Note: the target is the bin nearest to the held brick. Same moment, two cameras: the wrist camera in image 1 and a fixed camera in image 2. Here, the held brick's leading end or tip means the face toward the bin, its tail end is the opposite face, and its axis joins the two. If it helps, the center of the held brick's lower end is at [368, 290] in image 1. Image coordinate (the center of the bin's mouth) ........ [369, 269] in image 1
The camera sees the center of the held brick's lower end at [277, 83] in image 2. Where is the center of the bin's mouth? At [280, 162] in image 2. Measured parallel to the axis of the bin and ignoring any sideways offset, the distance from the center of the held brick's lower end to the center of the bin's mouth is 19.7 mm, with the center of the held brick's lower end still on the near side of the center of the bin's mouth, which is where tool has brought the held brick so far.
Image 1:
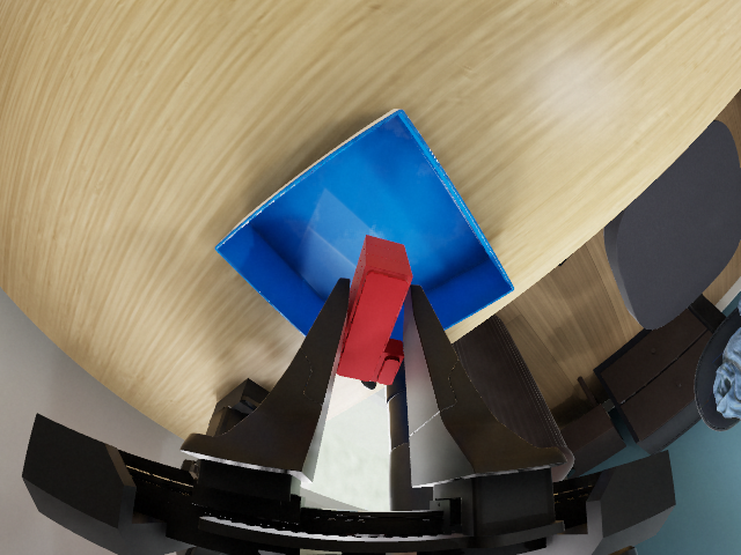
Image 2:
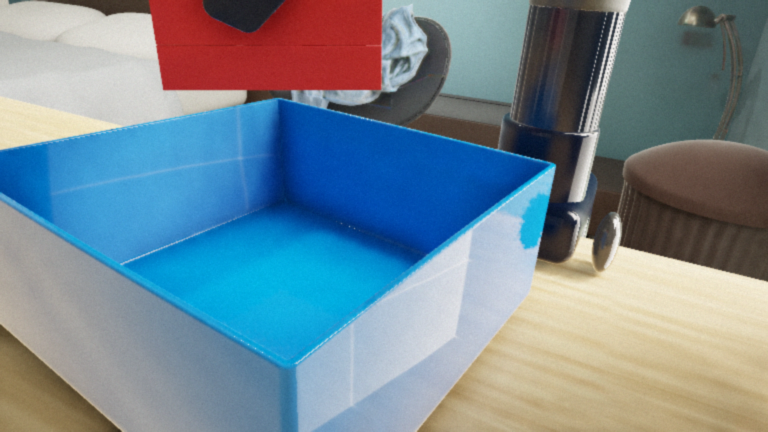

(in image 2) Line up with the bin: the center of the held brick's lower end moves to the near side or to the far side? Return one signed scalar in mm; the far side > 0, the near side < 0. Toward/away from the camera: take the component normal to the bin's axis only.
0.6
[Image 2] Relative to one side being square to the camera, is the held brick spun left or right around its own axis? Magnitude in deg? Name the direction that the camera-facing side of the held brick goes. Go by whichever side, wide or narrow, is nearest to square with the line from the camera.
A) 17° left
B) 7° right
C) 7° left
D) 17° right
C
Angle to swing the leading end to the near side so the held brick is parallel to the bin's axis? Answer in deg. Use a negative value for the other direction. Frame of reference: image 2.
0
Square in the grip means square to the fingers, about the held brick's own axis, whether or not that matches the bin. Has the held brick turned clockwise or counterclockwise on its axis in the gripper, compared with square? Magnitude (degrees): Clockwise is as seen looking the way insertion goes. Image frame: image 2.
clockwise, 9°
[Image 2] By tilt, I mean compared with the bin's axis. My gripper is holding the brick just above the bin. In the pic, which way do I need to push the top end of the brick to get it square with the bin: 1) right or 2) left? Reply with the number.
1
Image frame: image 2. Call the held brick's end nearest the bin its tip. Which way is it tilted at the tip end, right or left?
right
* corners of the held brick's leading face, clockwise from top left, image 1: [366, 234], [404, 244], [371, 338], [337, 330]
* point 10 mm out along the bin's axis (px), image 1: [370, 279]
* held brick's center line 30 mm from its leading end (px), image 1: [369, 332]
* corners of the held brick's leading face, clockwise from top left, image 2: [162, 90], [182, 77], [377, 77], [381, 90]
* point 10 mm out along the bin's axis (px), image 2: [279, 123]
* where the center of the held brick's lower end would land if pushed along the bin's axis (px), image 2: [278, 163]
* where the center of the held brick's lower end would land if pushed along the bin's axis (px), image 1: [368, 268]
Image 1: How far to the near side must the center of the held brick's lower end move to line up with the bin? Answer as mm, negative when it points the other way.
-0.4
